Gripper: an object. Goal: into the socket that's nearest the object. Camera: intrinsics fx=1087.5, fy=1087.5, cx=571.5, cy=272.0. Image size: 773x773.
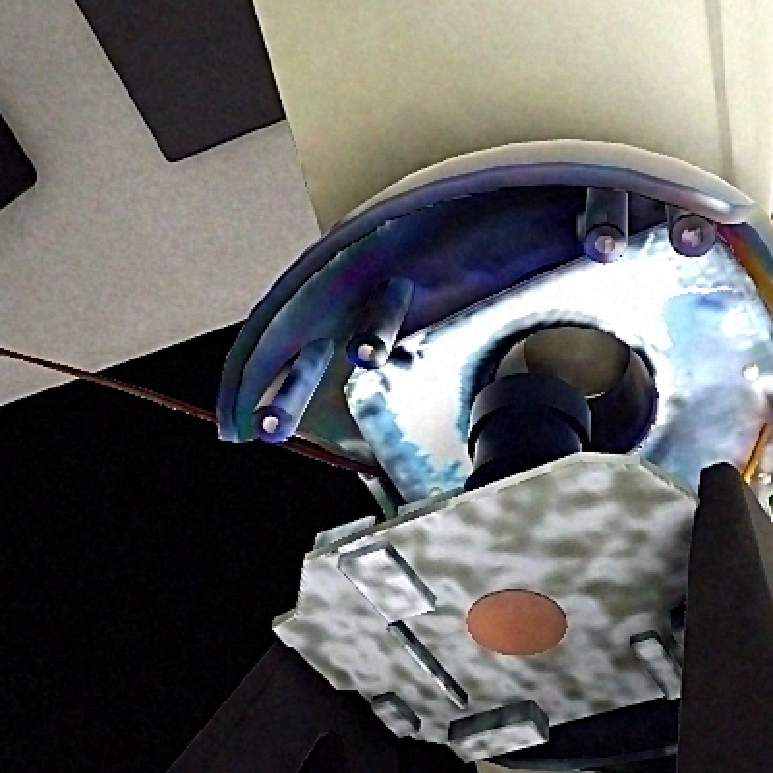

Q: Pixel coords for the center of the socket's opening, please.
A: (572, 403)
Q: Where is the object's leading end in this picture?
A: (531, 415)
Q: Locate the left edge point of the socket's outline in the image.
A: (486, 393)
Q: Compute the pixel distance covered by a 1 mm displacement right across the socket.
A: 7.2
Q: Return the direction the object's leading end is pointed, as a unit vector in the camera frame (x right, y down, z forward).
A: [0.02, -0.57, 0.82]
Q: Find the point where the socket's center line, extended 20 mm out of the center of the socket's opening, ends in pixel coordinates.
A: (564, 490)
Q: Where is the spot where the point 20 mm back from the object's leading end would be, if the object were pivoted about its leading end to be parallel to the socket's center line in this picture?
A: (517, 507)
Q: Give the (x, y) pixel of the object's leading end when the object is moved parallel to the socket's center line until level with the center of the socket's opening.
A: (534, 395)
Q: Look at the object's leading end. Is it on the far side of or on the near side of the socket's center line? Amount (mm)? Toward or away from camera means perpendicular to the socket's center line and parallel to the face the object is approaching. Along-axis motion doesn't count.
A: 0.5 mm to the near side
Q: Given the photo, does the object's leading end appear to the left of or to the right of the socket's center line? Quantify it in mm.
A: 5.4 mm left
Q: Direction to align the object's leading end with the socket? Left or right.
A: right
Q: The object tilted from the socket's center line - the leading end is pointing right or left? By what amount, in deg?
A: 3° left
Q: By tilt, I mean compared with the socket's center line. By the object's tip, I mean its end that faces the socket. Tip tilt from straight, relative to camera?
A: 10° toward the camera.
